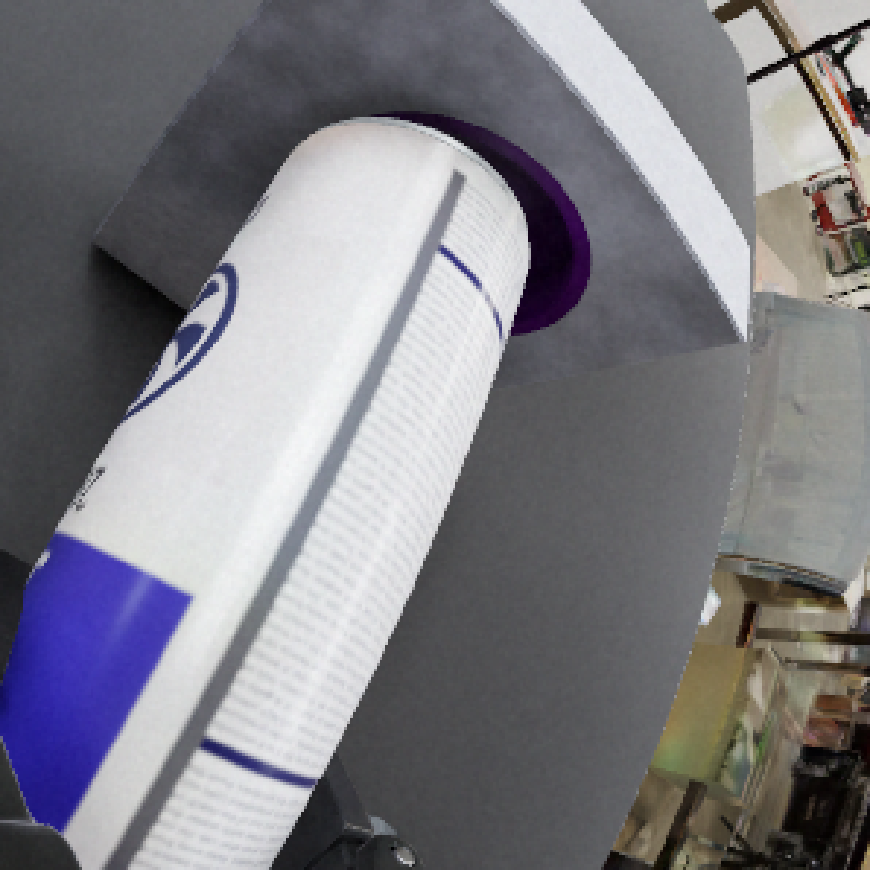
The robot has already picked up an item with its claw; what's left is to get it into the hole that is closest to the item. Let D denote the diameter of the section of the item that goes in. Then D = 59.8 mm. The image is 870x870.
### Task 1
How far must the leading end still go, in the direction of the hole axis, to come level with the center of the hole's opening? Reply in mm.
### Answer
3.3 mm

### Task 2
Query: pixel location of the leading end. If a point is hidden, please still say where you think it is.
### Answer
(406, 218)

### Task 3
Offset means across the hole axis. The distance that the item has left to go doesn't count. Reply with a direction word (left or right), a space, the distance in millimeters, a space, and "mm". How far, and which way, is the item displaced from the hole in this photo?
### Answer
left 9.6 mm

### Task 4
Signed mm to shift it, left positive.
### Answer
-9.6 mm

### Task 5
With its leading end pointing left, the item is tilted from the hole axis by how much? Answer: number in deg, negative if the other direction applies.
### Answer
1.1

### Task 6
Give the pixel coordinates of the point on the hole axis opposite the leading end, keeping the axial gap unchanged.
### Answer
(439, 246)

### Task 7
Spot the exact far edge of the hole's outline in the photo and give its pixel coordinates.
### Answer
(407, 304)

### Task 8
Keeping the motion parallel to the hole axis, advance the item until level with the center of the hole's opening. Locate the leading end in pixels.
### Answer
(410, 209)

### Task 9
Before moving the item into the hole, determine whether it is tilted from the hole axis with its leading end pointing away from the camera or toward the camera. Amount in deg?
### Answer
away, 0.4 degrees

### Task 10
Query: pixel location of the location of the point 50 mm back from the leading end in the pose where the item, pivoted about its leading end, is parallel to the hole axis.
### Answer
(317, 392)

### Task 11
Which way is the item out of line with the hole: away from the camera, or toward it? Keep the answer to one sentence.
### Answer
It is out of line toward the camera.

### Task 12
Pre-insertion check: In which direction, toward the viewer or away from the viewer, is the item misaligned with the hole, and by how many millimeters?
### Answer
Toward the viewer, 3.8 mm

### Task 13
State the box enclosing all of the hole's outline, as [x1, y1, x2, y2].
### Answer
[321, 127, 572, 326]
